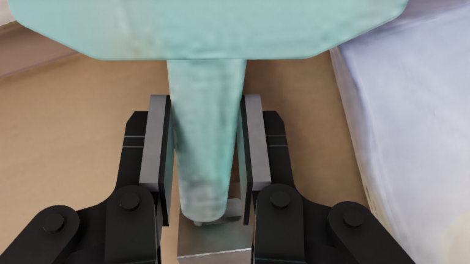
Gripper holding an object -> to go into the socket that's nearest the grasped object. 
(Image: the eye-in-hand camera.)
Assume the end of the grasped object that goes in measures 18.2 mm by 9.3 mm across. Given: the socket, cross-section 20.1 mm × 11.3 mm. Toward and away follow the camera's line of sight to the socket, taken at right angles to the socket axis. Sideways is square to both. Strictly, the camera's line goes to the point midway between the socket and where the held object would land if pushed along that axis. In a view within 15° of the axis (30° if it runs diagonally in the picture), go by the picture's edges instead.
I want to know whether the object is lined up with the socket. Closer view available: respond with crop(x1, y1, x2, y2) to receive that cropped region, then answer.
crop(100, 94, 270, 264)
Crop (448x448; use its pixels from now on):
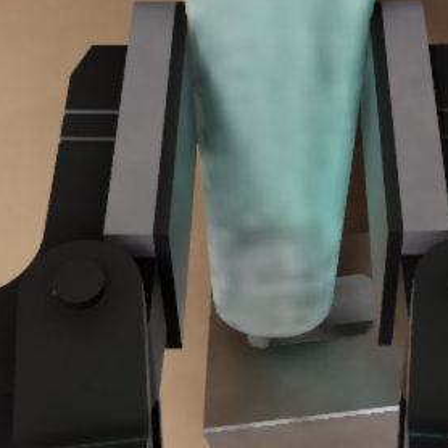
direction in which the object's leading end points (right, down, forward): [-0.05, 0.72, 0.69]
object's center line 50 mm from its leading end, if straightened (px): (181, 105)
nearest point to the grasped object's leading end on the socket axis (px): (305, 298)
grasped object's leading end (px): (273, 318)
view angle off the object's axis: 37°
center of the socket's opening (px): (310, 310)
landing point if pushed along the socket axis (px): (278, 329)
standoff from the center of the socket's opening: 3.4 mm
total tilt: 15°
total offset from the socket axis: 5.7 mm
